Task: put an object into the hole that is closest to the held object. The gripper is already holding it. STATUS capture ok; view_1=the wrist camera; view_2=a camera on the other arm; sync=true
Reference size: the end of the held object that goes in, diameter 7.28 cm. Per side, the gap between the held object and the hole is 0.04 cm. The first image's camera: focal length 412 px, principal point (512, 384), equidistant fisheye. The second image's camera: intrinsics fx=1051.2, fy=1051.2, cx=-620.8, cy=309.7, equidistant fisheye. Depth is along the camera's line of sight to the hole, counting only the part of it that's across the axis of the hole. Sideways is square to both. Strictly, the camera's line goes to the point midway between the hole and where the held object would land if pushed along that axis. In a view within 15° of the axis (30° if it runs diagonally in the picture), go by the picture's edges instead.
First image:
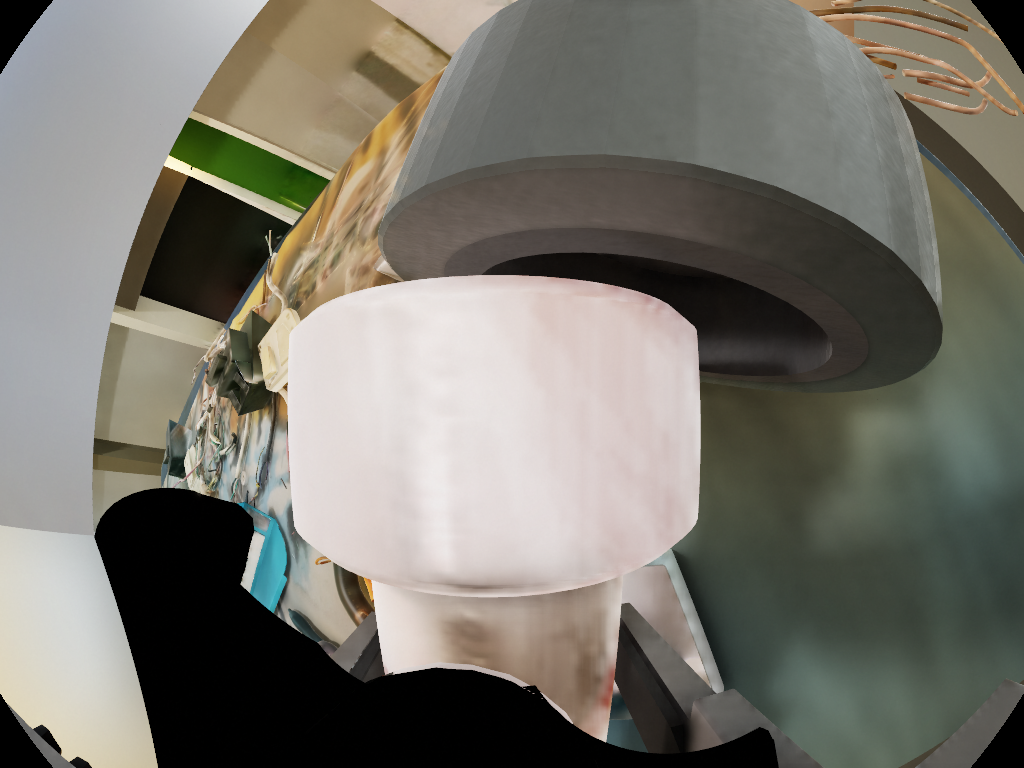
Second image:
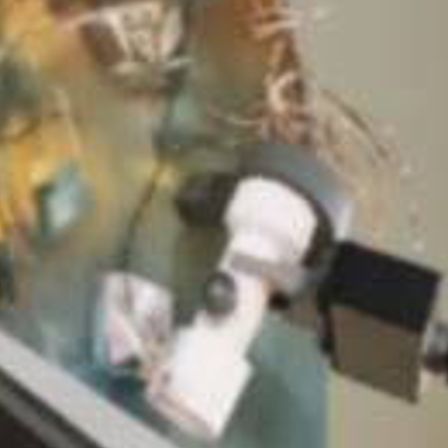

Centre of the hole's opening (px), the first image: (652, 332)
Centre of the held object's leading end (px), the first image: (493, 330)
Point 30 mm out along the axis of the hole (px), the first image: (621, 475)
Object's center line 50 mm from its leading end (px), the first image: (497, 588)
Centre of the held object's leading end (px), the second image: (277, 203)
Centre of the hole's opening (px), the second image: (277, 220)
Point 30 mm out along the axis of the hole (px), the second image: (264, 246)
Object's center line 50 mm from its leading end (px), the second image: (255, 257)
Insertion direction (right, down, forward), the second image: [0.69, -0.72, 0.03]
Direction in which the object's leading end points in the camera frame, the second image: [0.52, -0.85, -0.10]
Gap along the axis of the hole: 8.5 mm
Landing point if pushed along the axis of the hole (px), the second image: (281, 195)
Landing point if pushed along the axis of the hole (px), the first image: (503, 287)

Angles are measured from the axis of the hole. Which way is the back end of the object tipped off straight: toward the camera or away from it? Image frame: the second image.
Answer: The back end is tipped away from the camera.

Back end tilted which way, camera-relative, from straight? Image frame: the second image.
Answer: Away from the camera.

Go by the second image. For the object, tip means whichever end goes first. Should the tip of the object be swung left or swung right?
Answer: It should be swung right.

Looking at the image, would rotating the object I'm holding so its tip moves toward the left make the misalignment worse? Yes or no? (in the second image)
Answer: Yes

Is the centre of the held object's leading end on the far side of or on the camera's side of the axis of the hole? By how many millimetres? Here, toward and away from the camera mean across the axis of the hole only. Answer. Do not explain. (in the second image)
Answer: Camera's side, 31.0 mm

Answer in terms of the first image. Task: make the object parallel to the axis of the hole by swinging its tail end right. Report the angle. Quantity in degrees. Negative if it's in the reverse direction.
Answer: -14

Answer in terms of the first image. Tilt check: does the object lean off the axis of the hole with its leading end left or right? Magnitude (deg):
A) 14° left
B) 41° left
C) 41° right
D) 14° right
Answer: A
